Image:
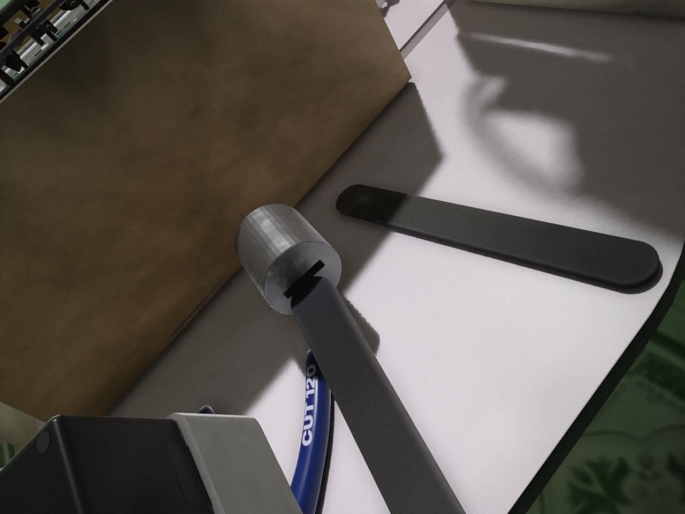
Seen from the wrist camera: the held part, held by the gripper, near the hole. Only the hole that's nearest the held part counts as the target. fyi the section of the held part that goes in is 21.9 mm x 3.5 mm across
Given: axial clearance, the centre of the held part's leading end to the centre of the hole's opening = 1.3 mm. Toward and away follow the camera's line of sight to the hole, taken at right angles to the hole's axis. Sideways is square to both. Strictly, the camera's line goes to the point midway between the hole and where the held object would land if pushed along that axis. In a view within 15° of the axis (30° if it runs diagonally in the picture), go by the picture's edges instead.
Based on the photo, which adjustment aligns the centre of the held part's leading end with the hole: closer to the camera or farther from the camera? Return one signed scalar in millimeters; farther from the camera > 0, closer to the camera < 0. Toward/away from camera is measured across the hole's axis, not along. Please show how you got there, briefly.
Leading end at (304, 282), hole at (304, 279)
Gap along the axis ≈ 1.3 mm
Pushed straight in, it lands at (303, 281)
Its miss has a component of 1.0 px farther from the camera
Scale that way ≈ 1.67 px/mm
Offset = 1.0 / 1.67 = 0.6 mm
So: -0.6
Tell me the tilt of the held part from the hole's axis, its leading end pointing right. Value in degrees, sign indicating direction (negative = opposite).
+9
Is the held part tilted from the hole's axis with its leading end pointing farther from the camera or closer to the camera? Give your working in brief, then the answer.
If it were straight, the held part would be seen about 41° from end-on
It's seen about 51° from end-on
Its tail end leans 51 - 41 = 10° farther from the camera, so its leading end points closer to the camera
So: closer
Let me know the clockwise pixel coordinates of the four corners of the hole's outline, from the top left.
(282, 293), (320, 259), (325, 265), (288, 299)
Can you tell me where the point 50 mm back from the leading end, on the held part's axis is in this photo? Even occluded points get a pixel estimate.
(350, 368)
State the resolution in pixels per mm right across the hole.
2.2
